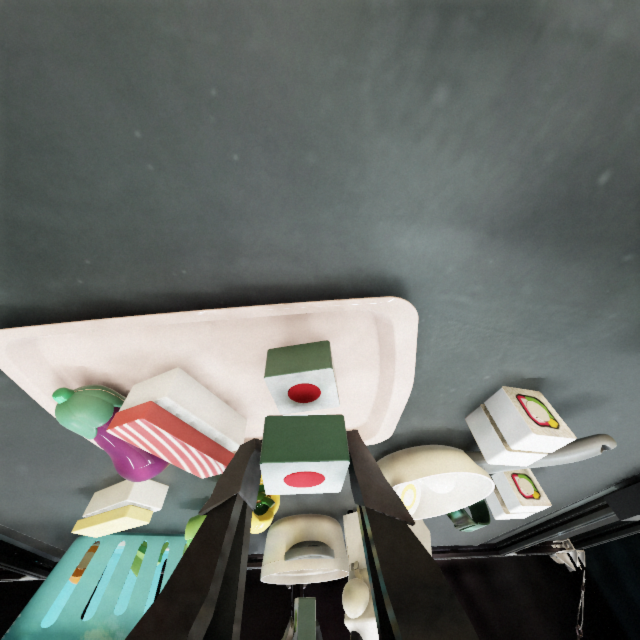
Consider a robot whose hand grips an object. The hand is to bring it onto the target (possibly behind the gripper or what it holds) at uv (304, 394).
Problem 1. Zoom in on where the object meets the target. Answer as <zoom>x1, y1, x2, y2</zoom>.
<zoom>200, 370, 370, 540</zoom>
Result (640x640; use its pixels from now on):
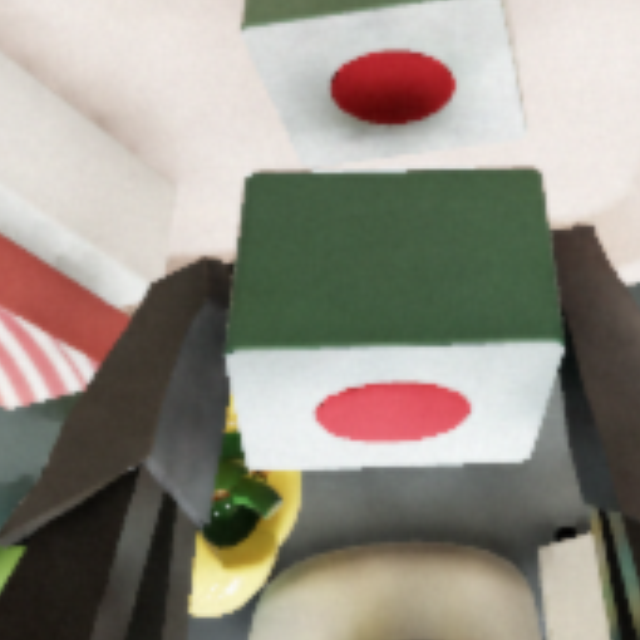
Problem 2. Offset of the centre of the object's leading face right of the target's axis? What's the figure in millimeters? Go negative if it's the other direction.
-0.4
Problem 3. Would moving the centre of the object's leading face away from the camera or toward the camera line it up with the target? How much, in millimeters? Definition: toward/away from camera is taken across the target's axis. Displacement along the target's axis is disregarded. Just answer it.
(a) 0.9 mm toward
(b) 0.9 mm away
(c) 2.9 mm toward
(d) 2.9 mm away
c
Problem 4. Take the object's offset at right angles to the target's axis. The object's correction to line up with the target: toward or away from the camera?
Toward
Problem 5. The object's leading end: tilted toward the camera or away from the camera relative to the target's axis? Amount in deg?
0°
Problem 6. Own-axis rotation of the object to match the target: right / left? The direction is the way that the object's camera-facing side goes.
Left
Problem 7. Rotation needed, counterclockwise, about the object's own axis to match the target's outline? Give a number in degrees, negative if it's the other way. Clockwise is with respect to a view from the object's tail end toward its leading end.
12
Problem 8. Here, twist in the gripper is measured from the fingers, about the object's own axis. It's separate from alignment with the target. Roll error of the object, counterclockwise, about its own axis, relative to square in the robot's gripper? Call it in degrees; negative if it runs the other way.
-7
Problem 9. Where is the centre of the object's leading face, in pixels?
(392, 239)
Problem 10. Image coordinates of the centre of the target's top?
(392, 90)
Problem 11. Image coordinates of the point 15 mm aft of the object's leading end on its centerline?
(392, 358)
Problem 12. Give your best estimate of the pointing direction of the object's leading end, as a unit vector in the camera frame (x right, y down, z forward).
[-0.05, -0.65, 0.76]
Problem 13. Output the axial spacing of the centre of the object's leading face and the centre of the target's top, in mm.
21.3
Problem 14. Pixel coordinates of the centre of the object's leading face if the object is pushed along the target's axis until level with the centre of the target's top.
(390, 101)
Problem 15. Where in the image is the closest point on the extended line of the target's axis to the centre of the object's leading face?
(394, 228)
